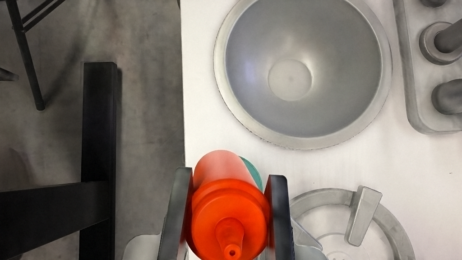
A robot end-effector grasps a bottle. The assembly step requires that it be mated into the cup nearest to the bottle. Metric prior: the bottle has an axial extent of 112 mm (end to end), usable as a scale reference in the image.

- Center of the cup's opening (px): [226, 190]
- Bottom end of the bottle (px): [220, 176]
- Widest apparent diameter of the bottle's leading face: 54 px
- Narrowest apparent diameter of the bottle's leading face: 53 px
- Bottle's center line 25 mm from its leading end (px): [222, 185]
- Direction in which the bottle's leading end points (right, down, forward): [-0.07, -0.07, 1.00]
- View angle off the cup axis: 3°

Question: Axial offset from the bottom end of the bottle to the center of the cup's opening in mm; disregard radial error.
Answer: Hard to tell from nearly end-on: roughly 3 to 26 mm. A look from the side would settle it.

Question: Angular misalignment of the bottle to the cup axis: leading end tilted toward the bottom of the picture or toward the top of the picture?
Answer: Up

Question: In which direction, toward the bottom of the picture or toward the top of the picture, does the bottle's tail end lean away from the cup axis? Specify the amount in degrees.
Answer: Down, 11°

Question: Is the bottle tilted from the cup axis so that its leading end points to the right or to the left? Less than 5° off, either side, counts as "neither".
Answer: neither

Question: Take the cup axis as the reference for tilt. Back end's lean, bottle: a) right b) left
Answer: a

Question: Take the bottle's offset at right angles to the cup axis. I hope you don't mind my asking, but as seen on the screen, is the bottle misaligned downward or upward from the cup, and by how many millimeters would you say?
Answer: Upward, 9.4 mm

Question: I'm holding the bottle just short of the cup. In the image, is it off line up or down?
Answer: up
